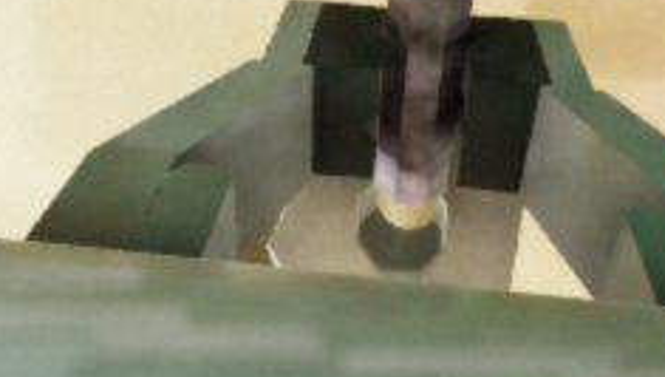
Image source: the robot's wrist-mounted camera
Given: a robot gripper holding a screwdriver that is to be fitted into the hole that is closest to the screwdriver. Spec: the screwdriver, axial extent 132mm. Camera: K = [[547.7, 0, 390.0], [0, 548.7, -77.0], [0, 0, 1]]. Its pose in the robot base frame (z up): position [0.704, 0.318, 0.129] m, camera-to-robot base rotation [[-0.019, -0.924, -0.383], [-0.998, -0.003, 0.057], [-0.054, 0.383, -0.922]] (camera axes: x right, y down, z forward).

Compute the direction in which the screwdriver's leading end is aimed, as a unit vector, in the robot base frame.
[-1.00, 0.08, -0.03]
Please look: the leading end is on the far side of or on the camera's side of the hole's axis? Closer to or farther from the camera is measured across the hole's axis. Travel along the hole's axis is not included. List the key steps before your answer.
Leading end at [407, 203], hole at [400, 219]
Gap along the axis ≈ 1.8 mm
Pushed straight in, it lands at [407, 207]
Its miss has a component of 12.3 px away from the camera
Scale that way ≈ 6.53 px/mm
Offset = 12.3 / 6.53 = 1.9 mm
So: Far side
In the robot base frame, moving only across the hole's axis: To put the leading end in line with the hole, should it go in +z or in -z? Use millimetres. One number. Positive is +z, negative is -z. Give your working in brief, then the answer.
Move right ≈ -0.9 mm, along [-0.07, -1.00, 0.04]
Move away from the camera ≈ -1.9 mm, along [0.36, -0.06, -0.93]
z: -0.9 × 0.04 + -1.9 × -0.93 = 1.7 mm
So: 1.7
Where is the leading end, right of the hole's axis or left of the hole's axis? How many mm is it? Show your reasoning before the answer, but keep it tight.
Leading end at [407, 203], hole at [400, 219]
Gap along the axis ≈ 1.8 mm
Pushed straight in, it lands at [407, 207]
Its miss has a component of 5.6 px right
Scale that way ≈ 6.11 px/mm
Offset = 5.6 / 6.11 = 0.9 mm
So: 0.9 mm right
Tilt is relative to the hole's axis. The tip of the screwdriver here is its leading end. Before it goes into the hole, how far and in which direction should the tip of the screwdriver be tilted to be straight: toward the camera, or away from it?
20° away from the camera
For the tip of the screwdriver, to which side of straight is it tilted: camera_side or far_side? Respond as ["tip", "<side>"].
["tip", "camera_side"]
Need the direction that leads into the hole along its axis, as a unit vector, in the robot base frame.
[-0.93, 0.05, -0.36]
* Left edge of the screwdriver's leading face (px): [377, 199]
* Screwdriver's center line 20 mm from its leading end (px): [417, 108]
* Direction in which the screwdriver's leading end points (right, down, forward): [-0.06, 0.91, 0.41]
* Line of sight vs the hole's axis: 18°
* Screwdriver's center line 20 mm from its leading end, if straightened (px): [412, 149]
